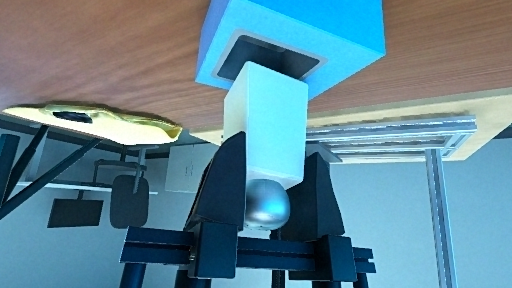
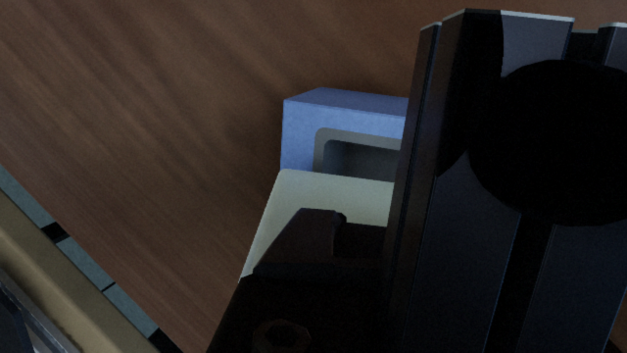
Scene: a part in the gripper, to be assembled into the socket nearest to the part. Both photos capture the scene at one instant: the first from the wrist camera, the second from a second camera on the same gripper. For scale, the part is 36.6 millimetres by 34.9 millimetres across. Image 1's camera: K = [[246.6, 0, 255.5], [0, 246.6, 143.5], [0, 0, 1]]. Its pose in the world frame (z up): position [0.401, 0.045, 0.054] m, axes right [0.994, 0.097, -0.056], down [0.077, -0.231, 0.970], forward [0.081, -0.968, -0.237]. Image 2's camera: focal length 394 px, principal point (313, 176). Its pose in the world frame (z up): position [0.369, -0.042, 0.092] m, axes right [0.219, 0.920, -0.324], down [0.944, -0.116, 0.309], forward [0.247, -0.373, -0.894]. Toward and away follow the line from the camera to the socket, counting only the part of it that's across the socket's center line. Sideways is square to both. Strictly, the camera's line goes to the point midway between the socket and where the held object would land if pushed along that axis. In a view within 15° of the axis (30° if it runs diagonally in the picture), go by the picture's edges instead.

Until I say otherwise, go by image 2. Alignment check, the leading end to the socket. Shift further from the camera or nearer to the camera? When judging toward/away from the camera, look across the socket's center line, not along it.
nearer

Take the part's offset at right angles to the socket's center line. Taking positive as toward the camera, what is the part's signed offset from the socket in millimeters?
-10 mm

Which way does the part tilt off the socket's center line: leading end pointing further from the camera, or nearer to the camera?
further

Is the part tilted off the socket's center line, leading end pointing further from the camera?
yes

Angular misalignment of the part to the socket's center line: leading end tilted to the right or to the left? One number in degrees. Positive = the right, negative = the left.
-11.3

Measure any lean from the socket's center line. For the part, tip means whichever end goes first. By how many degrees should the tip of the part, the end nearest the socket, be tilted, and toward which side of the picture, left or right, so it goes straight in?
11.3° to the right

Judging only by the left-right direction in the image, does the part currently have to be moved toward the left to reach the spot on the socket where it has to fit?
No

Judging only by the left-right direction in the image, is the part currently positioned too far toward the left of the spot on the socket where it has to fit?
Yes
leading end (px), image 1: (264, 91)
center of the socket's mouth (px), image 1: (264, 68)
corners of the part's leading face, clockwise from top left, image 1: (246, 58), (309, 83), (277, 116), (223, 99)
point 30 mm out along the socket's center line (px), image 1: (262, 124)
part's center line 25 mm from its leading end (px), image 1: (262, 129)
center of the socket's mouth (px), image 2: (382, 217)
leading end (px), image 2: (332, 234)
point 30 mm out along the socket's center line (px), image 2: (360, 271)
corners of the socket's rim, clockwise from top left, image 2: (324, 138), (469, 162), (439, 293), (313, 261)
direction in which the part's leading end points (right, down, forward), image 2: [0.08, -0.25, 0.96]
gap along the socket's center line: 0.6 cm
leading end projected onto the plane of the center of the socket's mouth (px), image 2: (337, 226)
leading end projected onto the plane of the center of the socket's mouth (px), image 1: (264, 82)
